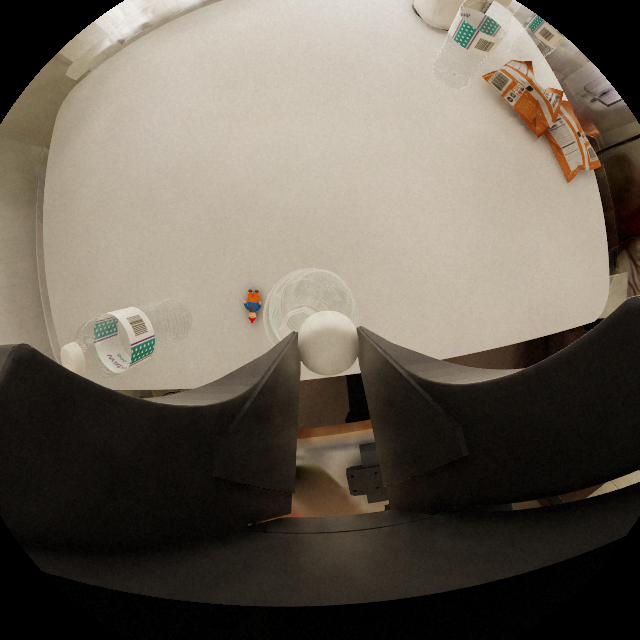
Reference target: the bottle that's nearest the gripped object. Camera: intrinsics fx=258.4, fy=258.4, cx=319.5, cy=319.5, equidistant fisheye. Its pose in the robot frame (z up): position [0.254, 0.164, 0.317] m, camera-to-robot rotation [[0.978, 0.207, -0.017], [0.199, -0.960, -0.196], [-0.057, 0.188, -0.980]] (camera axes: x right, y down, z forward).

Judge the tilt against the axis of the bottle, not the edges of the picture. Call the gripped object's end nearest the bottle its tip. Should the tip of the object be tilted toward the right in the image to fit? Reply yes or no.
yes
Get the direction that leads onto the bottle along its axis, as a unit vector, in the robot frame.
[0.00, 0.00, -1.00]
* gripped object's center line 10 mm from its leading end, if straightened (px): [327, 344]
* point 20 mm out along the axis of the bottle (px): [295, 343]
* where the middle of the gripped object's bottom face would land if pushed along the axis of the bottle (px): [328, 336]
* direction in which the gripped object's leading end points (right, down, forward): [-0.01, -0.35, 0.94]
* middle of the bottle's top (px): [301, 332]
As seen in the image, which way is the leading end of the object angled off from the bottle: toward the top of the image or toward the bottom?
top
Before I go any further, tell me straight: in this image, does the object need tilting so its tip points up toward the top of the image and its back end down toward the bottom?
No
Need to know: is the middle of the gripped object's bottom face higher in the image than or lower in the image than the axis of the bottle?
lower
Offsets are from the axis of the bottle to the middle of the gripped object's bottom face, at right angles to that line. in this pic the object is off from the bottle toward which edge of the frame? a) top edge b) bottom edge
b
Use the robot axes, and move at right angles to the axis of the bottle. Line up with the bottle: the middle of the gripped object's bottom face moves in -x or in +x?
-x
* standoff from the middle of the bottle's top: 5 mm
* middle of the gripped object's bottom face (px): [327, 339]
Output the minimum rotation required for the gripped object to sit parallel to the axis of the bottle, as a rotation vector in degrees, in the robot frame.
[-9, -6, 0]
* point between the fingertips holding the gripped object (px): [325, 335]
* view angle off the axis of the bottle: 15°
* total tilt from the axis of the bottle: 10°
